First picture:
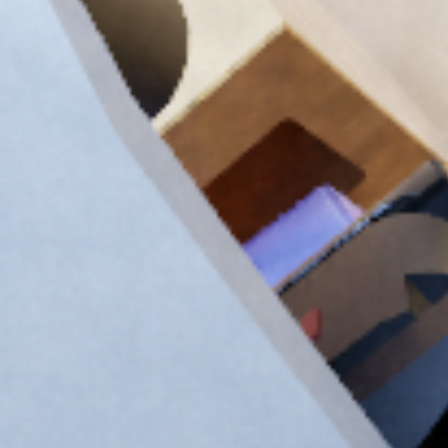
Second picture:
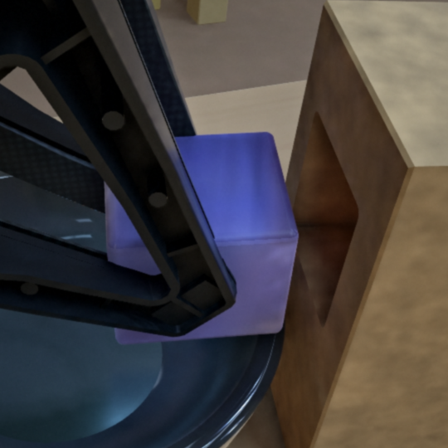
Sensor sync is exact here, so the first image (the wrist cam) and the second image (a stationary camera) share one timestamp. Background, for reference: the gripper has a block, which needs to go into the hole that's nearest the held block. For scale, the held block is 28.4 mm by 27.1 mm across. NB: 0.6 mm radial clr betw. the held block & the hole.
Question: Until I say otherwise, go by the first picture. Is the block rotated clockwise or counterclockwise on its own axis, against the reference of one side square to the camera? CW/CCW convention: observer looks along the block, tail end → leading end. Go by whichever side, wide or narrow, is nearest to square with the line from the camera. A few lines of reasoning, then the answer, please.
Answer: Across its leading end, its midline runs from [216, 306] to [356, 203]
Square to the camera, that would run from [211, 302] to [360, 208]
So it's rolled about 11° counterclockwise
=> counterclockwise

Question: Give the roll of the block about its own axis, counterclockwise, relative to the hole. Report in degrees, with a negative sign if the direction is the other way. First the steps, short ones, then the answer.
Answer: Across its leading end, its midline runs from [216, 306] to [356, 203]
Matched to the hole, that would run from [219, 307] to [354, 202]
So it's rolled about 3° clockwise
=> -3

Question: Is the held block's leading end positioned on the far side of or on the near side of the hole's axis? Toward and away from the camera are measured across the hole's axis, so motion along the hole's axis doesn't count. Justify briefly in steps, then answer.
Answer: The first picture: leading end at [286, 256], hole at [261, 207]
The second picture: leading end at [278, 233], hole at [319, 219]
Let g be the gap along the axis, d the offset away from the first picture's camera, and s the offset to the right in the first picture
s ≈ -0.9 mm
In the first picture it looks 8.3 mm out along the axis: 0.87 g + 0.49 d = 8.3
In the second picture it looks 2.2 mm across the axis (down is positive): 0.54 d + 0.84 s = 2.2
Solving: g = 6.5 mm, d = 5.5 mm
=> far side

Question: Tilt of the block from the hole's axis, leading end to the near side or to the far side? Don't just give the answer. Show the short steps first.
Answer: If it were straight, the block would be seen about 63° from end-on
It's seen about 68° from end-on
Its tail end leans 68 - 63 = 5° to the far side, so its leading end points to the near side
=> near side
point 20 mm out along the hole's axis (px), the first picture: [328, 307]
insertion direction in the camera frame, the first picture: [-0.49, -0.63, 0.60]
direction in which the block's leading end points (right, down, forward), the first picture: [-0.49, -0.68, 0.54]
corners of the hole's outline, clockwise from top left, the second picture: [316, 107], [360, 211], [322, 331], [288, 225]
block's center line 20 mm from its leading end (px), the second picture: [172, 239]
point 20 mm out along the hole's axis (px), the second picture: [212, 223]
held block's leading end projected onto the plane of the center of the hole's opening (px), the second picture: [311, 231]
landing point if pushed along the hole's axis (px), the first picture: [265, 225]

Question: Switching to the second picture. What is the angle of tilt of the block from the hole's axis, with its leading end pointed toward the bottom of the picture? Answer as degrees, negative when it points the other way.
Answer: -2

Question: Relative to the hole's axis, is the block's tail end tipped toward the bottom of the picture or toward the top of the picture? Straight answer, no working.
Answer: down
